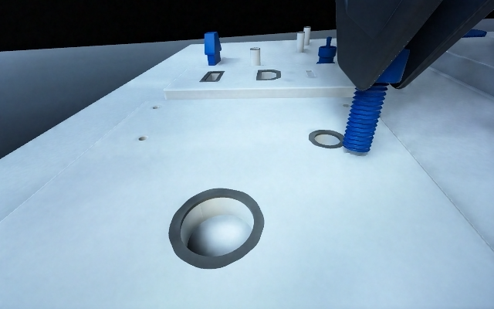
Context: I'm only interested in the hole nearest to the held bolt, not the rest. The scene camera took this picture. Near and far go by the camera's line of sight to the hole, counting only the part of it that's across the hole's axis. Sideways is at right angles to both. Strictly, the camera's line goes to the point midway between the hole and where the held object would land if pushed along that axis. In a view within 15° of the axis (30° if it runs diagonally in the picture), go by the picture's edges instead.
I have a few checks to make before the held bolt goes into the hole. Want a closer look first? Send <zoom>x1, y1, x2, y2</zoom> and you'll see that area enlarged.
<zoom>270, 50, 430, 210</zoom>
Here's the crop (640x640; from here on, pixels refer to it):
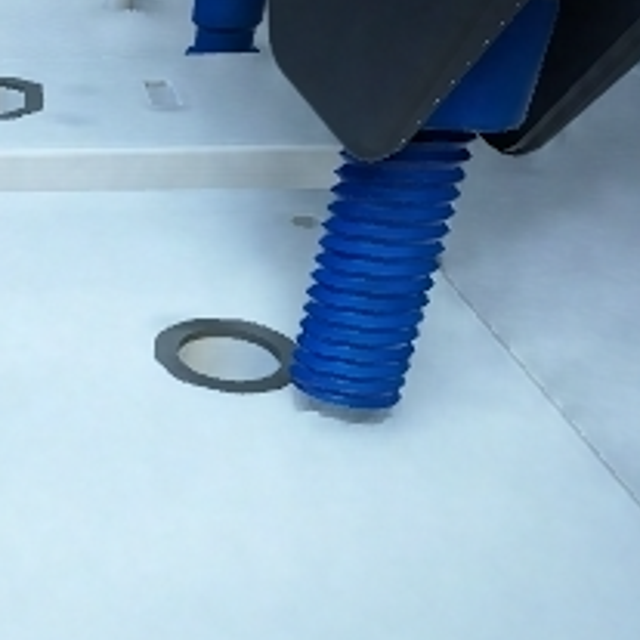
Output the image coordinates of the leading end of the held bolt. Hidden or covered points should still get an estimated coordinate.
(342, 387)
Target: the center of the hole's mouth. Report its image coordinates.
(228, 353)
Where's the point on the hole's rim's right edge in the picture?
(282, 362)
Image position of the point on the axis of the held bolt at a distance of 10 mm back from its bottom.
(374, 263)
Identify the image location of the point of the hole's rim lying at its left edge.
(177, 345)
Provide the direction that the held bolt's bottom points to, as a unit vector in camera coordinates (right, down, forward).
[-0.04, 0.91, 0.41]
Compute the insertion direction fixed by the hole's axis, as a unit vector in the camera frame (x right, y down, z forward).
[0.05, 0.81, 0.58]
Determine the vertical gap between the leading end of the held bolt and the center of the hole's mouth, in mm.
1.7
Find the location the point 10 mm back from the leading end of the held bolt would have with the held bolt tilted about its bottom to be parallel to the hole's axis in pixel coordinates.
(373, 272)
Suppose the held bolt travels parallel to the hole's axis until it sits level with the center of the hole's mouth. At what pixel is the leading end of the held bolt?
(337, 405)
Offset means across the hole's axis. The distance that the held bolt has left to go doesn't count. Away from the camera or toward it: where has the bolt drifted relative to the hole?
Toward it
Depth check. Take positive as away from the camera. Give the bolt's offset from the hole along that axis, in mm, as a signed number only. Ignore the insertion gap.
-5.2
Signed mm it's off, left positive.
-9.1 mm
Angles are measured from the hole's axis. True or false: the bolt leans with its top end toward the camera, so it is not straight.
False
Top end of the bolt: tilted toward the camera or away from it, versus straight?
Away
